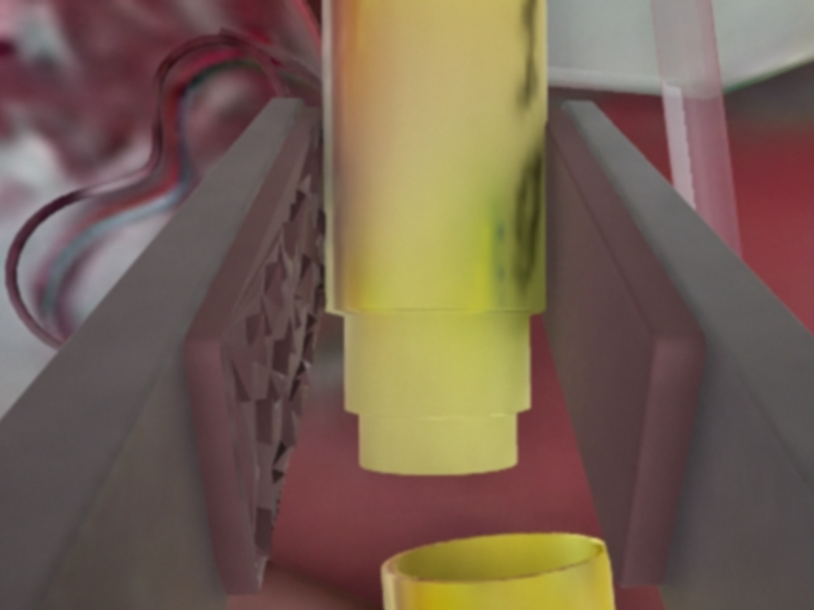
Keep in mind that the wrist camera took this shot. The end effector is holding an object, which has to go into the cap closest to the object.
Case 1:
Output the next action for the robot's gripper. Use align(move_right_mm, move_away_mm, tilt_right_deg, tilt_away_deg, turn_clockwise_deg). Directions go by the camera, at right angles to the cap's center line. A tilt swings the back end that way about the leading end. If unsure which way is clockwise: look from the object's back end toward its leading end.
align(5.1, -2.2, -5, 3, 0)
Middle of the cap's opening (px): (494, 555)
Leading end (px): (438, 462)
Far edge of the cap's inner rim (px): (490, 537)
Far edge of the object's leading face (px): (440, 451)
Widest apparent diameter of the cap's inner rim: 198 px
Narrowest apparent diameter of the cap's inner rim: 42 px
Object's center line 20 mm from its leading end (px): (437, 279)
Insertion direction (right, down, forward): [0.09, 1.00, -0.03]
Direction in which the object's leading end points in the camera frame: [0.01, 1.00, 0.02]
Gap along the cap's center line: 10.2 mm
